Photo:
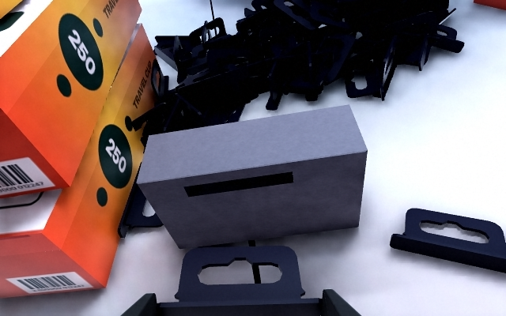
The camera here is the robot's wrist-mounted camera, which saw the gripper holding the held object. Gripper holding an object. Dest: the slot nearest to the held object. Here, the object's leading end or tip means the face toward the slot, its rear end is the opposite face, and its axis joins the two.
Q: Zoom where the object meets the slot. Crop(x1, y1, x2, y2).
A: crop(80, 76, 320, 316)
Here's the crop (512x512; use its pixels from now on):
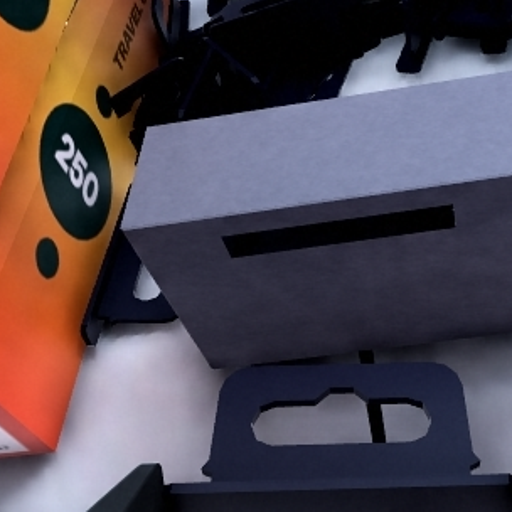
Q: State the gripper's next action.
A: Tilt the object's rear end 7° further from the camera, pivoting on its leading end. Twist it 10° anticlockwise, as seen from its rear end. Move the object 3.1 mm nearer to the camera. Then push it straight in.
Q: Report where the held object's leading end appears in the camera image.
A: (341, 367)
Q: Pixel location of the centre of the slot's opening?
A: (338, 232)
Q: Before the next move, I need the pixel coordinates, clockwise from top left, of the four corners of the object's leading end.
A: (233, 366), (449, 361), (448, 367), (234, 373)
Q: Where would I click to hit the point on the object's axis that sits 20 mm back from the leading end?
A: (341, 476)
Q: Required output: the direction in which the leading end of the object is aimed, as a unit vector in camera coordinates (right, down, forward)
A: [-0.03, -0.63, 0.78]
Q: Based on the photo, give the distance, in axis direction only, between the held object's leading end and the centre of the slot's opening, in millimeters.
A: 28.1 mm
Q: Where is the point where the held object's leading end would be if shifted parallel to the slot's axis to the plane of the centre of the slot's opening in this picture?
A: (339, 241)
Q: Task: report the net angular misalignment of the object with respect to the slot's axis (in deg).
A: 7°
